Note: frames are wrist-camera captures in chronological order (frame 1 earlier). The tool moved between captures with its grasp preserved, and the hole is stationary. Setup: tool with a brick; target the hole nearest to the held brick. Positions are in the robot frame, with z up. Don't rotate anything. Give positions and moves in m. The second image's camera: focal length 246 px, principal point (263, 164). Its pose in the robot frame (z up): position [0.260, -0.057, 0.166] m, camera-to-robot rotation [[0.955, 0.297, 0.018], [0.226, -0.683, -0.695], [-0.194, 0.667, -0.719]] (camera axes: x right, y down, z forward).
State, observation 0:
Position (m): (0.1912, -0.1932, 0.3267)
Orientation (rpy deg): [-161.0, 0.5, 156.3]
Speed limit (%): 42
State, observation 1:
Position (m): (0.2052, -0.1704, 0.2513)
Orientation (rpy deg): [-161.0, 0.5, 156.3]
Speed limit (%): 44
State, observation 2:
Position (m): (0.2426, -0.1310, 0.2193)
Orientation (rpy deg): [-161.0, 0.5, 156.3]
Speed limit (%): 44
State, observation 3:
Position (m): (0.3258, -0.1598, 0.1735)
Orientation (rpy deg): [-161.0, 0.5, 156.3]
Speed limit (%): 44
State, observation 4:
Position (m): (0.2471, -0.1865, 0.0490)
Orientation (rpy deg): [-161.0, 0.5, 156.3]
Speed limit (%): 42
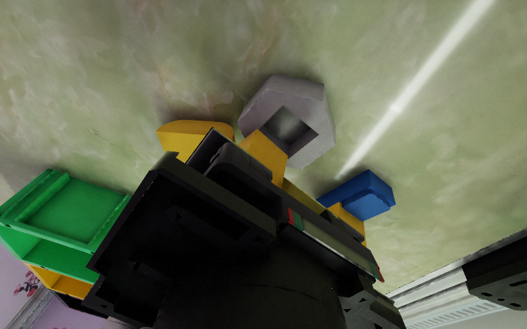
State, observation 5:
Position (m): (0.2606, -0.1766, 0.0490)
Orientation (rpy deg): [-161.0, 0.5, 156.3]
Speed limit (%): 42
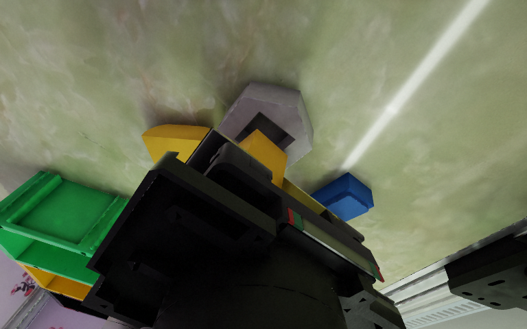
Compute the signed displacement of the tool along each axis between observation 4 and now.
(0.0135, 0.0099, 0.0000)

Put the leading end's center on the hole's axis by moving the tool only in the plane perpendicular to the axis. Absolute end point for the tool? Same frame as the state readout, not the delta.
(0.2613, -0.1645, 0.0490)
